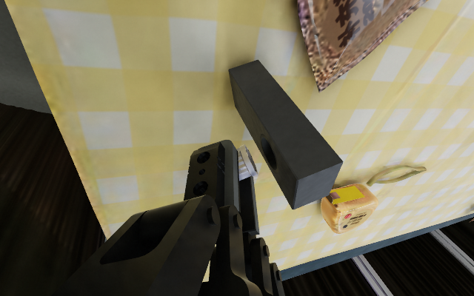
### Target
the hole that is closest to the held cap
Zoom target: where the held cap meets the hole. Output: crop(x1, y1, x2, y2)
crop(220, 100, 320, 200)
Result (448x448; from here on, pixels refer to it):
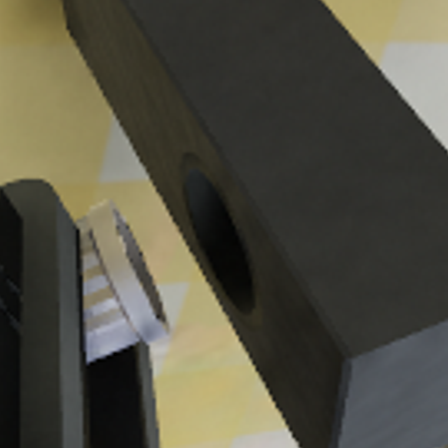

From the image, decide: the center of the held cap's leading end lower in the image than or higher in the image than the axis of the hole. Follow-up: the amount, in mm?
higher, 0.6 mm

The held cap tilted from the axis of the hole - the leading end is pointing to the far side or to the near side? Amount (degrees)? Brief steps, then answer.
If it were straight, the held cap would be seen about 81° from end-on
It's seen about 96° from end-on
Its back end leans 96 - 81 = 15° to the far side, so its leading end points to the near side
Answer: near side, 15°

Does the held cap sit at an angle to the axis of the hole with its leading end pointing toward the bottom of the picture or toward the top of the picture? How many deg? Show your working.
Leading end at (140, 266)
10 mm back along its center line: (61, 300)
If it were straight, that would be at (59, 297)
The difference has a component of 4.3 px toward the bottom of the picture
At about 8.7 px/mm, that's 4.3 / 8.7 = 0.5 mm
Its back end leans asin(0.5 / 10) = 3° that way, so its leading end points toward the top of the picture
Answer: up, 3°

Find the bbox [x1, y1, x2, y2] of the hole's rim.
[187, 167, 254, 315]

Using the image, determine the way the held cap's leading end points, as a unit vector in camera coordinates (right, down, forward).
[0.90, -0.41, -0.14]

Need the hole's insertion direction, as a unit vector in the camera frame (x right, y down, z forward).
[0.93, -0.35, 0.11]
